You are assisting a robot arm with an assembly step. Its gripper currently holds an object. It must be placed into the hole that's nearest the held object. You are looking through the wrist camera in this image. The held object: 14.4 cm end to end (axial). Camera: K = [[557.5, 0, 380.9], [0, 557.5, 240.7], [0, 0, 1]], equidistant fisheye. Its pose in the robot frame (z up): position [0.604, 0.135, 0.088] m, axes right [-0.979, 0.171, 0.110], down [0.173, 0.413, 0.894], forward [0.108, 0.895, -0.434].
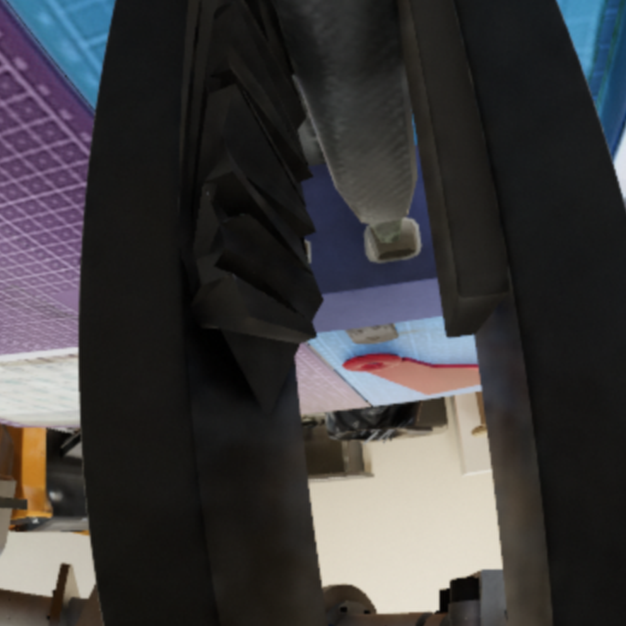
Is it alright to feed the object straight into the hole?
Not yet. Move the object 8.2 mm away from the camera. Then push it straight in.

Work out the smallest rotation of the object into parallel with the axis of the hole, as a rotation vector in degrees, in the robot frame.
[1, 0, 1]

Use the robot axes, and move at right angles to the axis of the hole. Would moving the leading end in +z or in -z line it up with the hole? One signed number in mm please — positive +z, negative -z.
-8.2

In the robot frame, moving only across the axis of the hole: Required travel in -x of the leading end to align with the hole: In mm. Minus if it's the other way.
-0.6

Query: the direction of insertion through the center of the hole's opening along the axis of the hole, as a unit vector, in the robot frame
[0.04, 1.00, 0.00]
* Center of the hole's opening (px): [392, 239]
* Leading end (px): [390, 241]
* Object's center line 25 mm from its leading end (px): [377, 182]
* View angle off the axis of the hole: 26°
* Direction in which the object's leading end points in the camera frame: [0.11, 0.41, 0.91]
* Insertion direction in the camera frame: [0.13, 0.42, 0.90]
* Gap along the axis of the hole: 16.7 mm
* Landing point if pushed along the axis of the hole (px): [398, 269]
